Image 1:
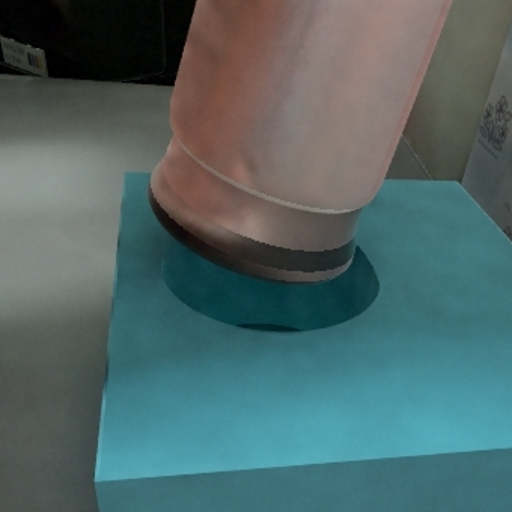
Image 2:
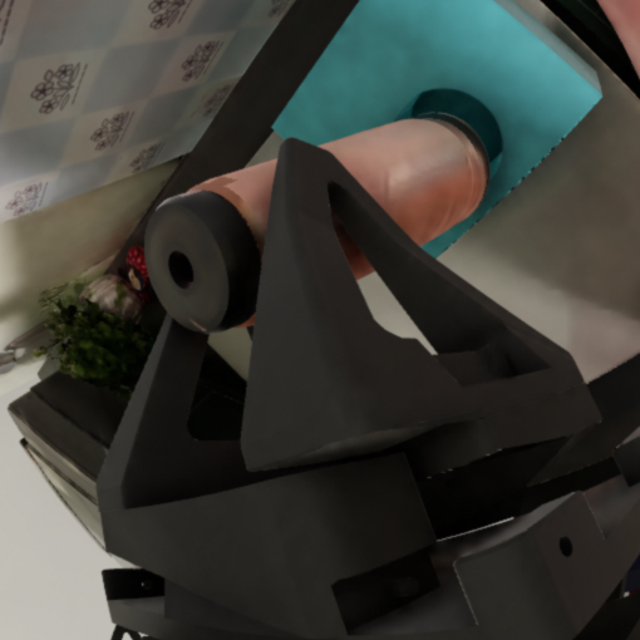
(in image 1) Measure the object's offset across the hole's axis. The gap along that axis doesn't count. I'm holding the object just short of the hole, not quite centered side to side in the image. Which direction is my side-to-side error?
Leftward.

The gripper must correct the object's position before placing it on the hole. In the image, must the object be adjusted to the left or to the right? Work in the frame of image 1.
To the right

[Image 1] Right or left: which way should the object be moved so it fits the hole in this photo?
right

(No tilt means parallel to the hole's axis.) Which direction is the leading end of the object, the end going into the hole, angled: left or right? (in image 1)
left

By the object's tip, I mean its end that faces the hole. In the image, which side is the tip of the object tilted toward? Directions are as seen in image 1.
Left

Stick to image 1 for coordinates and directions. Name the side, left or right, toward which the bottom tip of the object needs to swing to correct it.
right

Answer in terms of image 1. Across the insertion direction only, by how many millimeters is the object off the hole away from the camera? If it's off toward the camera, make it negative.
+6.3 mm
